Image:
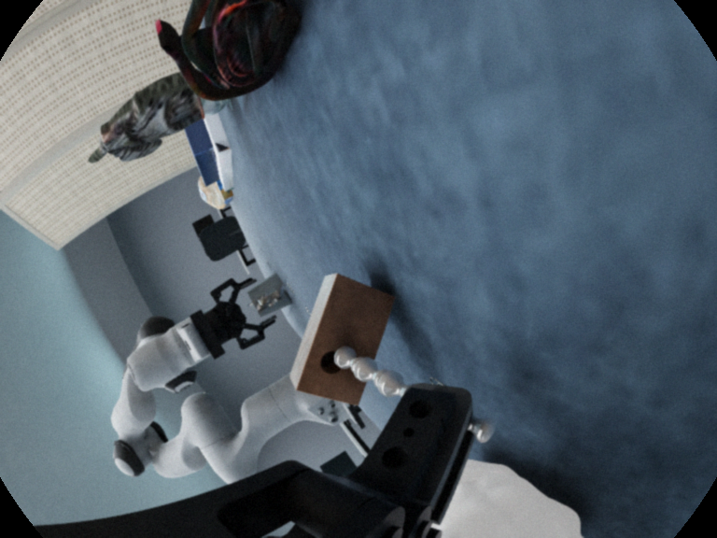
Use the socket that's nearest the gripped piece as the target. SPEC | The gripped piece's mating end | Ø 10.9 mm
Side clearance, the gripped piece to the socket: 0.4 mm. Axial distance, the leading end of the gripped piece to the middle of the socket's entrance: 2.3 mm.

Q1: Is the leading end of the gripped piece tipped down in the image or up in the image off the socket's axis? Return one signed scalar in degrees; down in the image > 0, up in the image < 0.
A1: -9

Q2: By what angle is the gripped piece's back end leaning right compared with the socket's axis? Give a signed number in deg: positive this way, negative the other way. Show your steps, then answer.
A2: Leading end at (342, 356)
50 mm back along its center line: (420, 398)
If it were straight, that would be at (389, 386)
The difference has a component of 36.4 px right
At about 2.56 px/mm, that's 36.4 / 2.56 = 14.2 mm
Its back end leans asin(14.2 / 50) = 16° that way, so its leading end points left
=> 16

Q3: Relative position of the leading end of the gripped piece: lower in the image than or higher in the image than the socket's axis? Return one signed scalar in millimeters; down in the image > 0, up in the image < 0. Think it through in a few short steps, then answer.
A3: Leading end at (342, 356), socket at (332, 362)
Gap along the axis ≈ 2.3 mm
Pushed straight in, it lands at (341, 355)
Its miss has a component of 6.9 px up in the image
Scale that way ≈ 1.96 px/mm
Offset = 6.9 / 1.96 = 3.5 mm
=> -3.5

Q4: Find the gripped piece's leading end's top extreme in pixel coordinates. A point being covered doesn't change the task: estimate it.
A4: (343, 345)

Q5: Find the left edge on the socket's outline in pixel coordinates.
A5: (320, 363)

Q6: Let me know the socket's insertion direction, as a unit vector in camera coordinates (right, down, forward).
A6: [-0.36, 0.08, 0.93]
